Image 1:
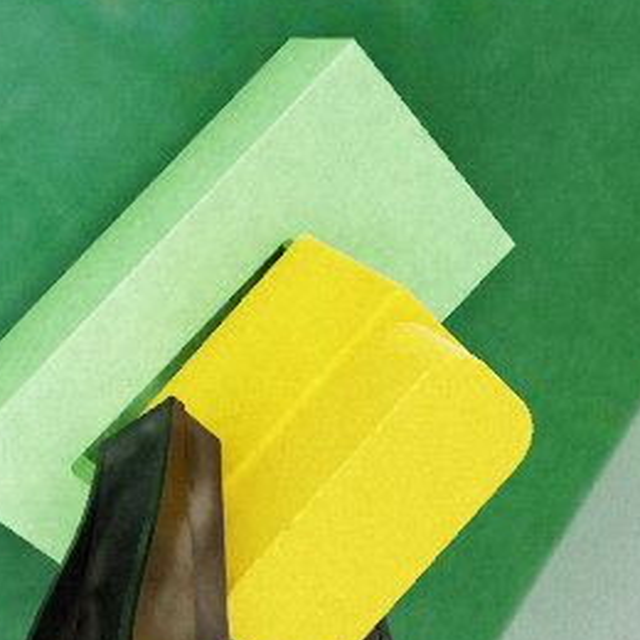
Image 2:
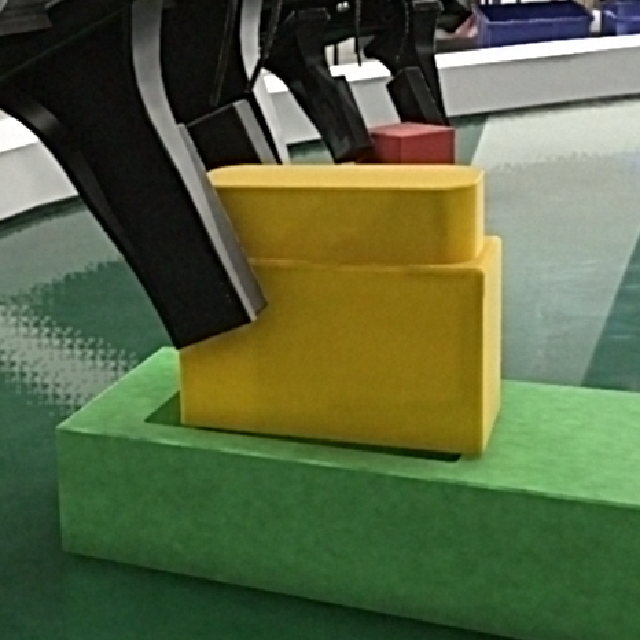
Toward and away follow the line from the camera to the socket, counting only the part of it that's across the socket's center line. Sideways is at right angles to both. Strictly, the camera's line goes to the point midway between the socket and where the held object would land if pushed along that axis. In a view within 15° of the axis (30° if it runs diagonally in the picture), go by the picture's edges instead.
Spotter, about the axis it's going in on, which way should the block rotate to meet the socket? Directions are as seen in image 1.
Clockwise
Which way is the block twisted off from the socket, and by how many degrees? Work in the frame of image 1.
Counterclockwise, 2°
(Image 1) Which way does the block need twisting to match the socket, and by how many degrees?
Clockwise, 2°
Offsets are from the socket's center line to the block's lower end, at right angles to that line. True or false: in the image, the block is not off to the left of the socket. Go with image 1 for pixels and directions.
True
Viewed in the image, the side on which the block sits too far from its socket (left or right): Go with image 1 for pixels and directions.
Right
